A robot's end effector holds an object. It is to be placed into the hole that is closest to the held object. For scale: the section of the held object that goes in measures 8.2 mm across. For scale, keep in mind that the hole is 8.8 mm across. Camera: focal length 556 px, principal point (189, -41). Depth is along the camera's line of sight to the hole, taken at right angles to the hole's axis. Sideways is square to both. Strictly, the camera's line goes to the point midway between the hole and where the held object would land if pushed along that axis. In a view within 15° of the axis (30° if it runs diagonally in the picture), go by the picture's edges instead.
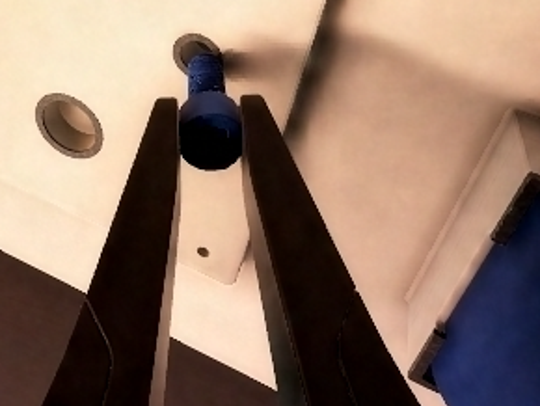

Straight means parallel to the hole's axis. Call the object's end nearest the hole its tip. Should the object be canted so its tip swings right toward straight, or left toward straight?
Right
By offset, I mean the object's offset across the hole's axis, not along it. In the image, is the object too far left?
No
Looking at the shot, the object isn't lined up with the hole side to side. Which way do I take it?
Left
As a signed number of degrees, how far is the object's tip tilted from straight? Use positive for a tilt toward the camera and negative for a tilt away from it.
-14°
